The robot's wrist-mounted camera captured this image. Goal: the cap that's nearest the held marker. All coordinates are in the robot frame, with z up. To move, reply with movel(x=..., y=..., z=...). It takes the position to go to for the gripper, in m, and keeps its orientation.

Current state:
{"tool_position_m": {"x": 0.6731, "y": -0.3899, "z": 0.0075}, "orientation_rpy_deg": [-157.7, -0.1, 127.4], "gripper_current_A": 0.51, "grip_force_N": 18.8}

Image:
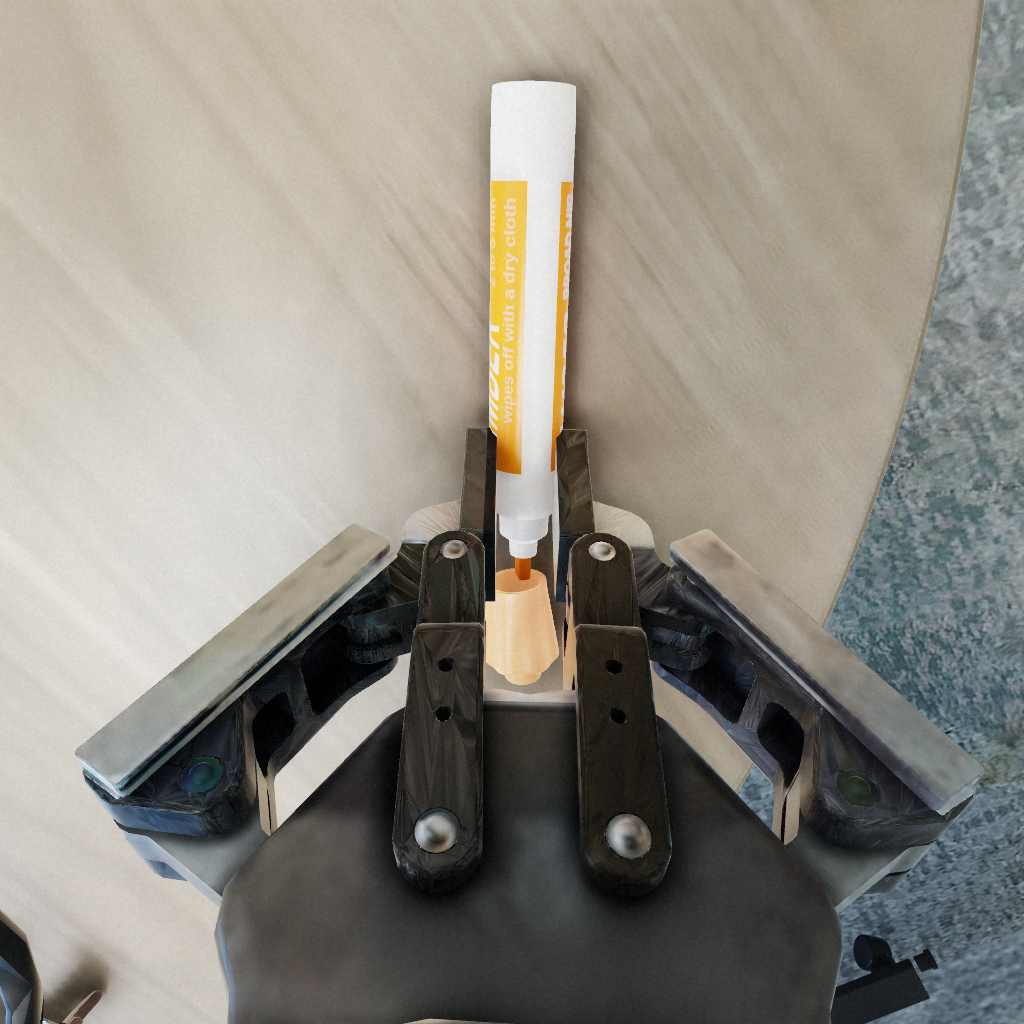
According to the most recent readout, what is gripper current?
0.51 A
